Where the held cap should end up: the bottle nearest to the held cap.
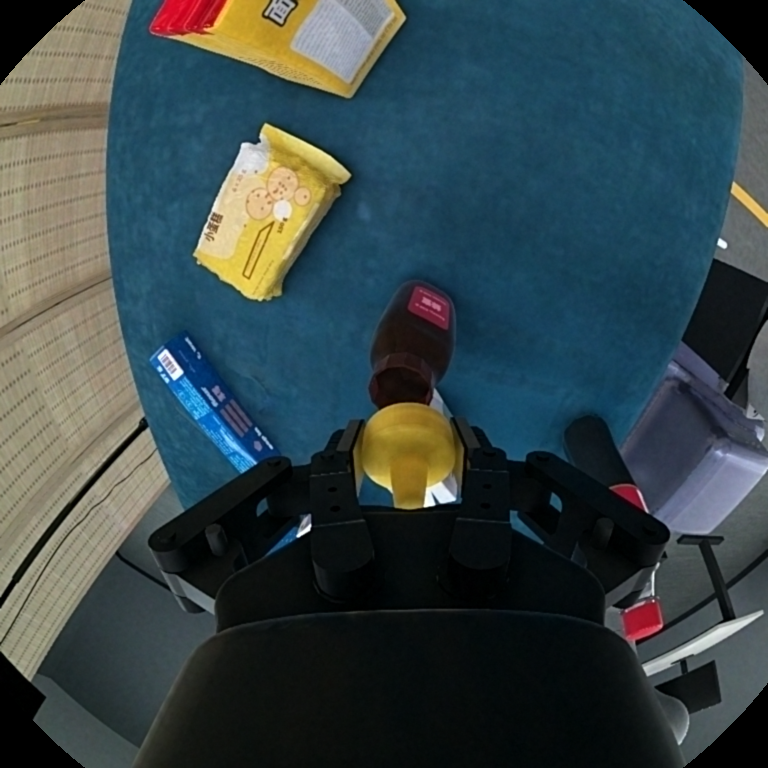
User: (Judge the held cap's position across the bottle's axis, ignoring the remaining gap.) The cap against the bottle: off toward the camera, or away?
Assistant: away
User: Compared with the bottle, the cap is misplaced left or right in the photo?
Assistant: Right
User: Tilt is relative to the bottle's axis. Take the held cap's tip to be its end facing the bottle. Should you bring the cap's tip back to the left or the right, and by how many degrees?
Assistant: The right, 8°
